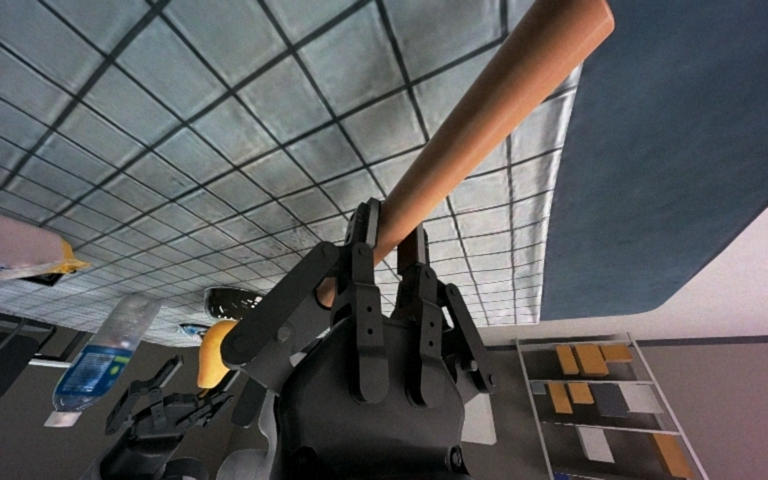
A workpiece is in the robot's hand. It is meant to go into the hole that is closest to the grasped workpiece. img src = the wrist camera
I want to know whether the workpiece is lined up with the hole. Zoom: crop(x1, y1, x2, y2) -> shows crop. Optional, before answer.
crop(290, 230, 390, 330)
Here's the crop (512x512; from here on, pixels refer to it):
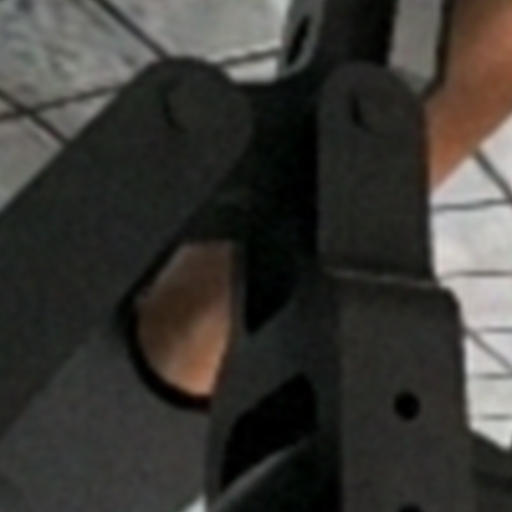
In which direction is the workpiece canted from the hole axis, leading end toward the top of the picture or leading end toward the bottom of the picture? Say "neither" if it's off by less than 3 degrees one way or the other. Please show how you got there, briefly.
Leading end at [201, 330]
50 mm back along its center line: [303, 216]
If it were straight, that would be at [301, 239]
The difference has a component of 24.3 px toward the top of the picture
At about 5.46 px/mm, that's 24.3 / 5.46 = 4.5 mm
Its back end leans asin(4.5 / 50) = 5° that way, so its leading end points toward the bottom of the picture
So: Down
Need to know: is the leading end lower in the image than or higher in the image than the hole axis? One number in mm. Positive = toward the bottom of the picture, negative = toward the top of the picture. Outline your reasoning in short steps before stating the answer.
Leading end at [201, 330], hole at [200, 337]
Gap along the axis ≈ 3.0 mm
Pushed straight in, it lands at [196, 335]
Its miss has a component of 1.2 px toward the top of the picture
Scale that way ≈ 4.88 px/mm
Offset = 1.2 / 4.88 = 0.2 mm
So: -0.2
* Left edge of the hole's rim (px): [126, 323]
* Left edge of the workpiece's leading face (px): [137, 318]
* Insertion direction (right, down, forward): [-0.50, 0.47, 0.72]
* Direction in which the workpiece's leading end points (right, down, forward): [-0.50, 0.55, 0.67]
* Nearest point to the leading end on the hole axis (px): [205, 332]
